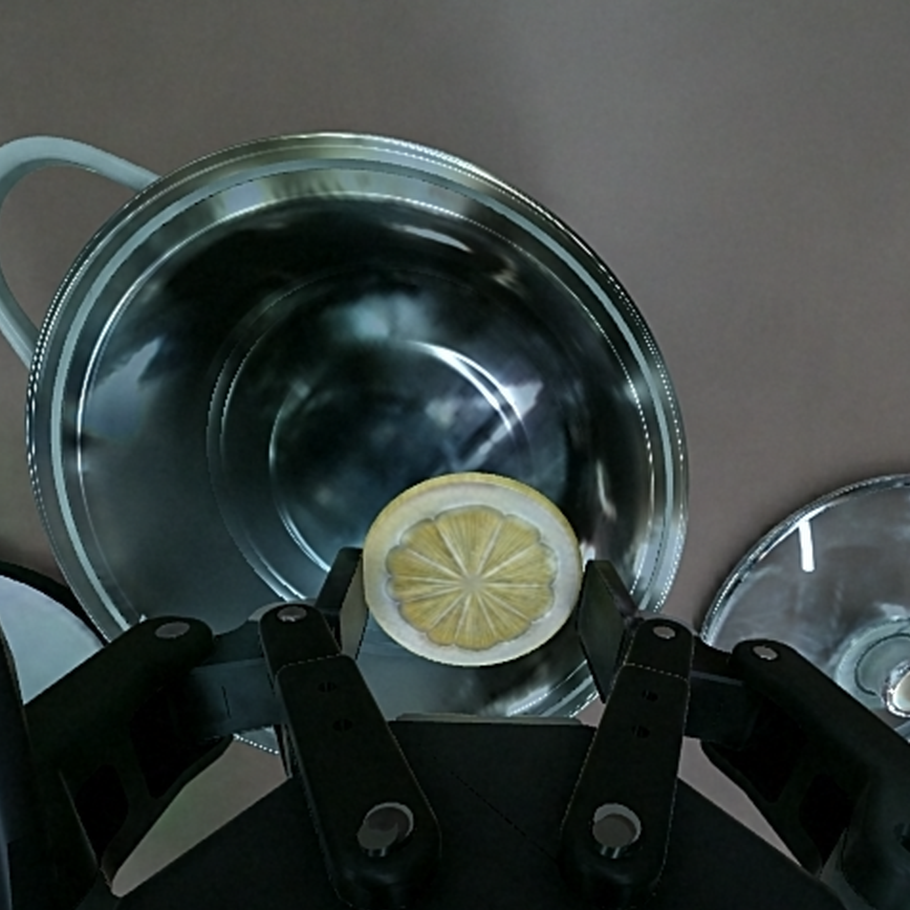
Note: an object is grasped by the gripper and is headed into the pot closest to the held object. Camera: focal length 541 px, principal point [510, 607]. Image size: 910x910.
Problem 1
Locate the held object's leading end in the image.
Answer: [472, 575]

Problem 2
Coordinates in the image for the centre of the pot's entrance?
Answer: [383, 527]

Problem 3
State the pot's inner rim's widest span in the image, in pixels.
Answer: 576 px

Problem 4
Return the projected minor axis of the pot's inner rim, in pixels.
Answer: 520 px

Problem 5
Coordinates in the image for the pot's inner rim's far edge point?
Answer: [344, 734]

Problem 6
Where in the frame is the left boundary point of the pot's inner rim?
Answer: [88, 456]

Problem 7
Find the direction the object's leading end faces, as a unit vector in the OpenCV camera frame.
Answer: [-0.06, -0.58, 0.81]

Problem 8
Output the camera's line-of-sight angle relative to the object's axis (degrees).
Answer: 32.2°

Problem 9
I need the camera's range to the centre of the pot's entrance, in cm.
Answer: 23.0 cm

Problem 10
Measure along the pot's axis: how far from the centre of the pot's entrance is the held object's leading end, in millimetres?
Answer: 76.5 mm

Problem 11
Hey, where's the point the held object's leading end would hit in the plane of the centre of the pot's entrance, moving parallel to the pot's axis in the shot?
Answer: [470, 501]

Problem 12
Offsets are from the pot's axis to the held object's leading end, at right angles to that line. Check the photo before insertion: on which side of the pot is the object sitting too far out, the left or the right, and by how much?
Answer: The right, 31.8 mm

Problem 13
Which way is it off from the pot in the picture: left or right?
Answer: Right

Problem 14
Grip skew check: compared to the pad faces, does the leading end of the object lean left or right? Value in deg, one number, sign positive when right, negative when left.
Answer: -0.2

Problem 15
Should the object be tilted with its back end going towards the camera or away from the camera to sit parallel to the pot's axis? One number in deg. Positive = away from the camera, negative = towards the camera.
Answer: -9.0

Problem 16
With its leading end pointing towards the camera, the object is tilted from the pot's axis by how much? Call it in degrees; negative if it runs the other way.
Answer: 9.0

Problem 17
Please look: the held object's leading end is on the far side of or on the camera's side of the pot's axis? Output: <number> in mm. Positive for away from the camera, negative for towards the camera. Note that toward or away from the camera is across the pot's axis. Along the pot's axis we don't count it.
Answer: -19.7

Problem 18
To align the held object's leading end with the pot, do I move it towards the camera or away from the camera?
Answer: Away
